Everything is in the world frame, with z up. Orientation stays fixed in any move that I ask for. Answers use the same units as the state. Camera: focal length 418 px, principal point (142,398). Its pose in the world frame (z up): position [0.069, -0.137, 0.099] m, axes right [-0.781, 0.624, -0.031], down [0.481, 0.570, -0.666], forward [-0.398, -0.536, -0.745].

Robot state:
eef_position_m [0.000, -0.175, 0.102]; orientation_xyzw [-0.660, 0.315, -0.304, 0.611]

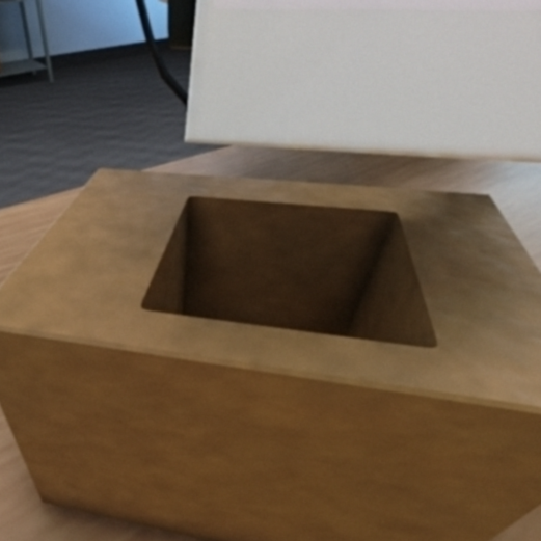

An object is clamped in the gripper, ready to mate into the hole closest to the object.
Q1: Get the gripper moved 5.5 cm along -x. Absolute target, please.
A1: [-0.055, -0.175, 0.102]
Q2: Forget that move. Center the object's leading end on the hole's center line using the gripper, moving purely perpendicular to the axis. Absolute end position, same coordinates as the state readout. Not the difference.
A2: [0.005, -0.177, 0.102]
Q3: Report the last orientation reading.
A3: [-0.660, 0.315, -0.304, 0.611]
